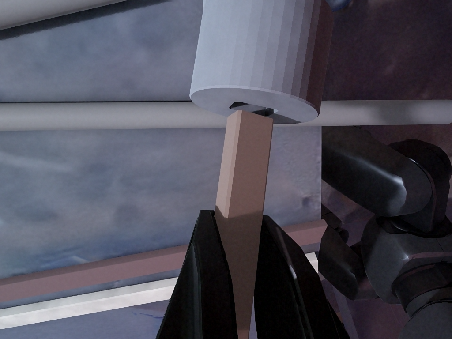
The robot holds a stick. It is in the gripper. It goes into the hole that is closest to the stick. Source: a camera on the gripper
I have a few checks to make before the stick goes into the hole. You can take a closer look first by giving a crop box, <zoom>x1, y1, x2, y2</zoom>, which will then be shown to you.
<zoom>160, 40, 370, 250</zoom>
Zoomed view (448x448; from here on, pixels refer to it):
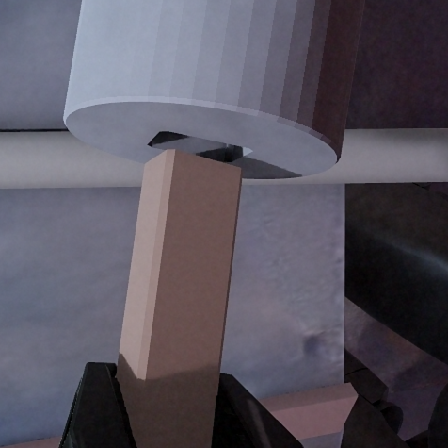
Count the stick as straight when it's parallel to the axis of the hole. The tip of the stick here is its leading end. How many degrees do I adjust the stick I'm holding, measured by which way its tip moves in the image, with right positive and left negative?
2°
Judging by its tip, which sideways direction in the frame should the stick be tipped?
Right
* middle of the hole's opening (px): [198, 147]
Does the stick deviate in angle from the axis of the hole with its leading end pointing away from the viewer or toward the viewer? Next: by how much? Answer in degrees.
7° away
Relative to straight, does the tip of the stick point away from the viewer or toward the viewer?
away
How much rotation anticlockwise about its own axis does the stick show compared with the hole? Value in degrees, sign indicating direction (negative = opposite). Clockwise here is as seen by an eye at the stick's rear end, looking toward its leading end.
-11
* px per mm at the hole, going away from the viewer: 1.5
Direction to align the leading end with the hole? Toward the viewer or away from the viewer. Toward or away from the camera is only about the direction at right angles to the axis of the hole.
toward
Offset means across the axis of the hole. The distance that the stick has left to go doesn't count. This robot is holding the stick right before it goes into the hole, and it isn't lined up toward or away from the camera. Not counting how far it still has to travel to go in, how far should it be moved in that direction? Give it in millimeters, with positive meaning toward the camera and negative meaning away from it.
+1.8 mm
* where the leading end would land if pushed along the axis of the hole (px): [195, 150]
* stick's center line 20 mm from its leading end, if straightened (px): [174, 284]
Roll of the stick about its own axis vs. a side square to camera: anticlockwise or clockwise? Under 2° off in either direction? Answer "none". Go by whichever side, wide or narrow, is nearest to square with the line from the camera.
clockwise
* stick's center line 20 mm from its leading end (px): [178, 284]
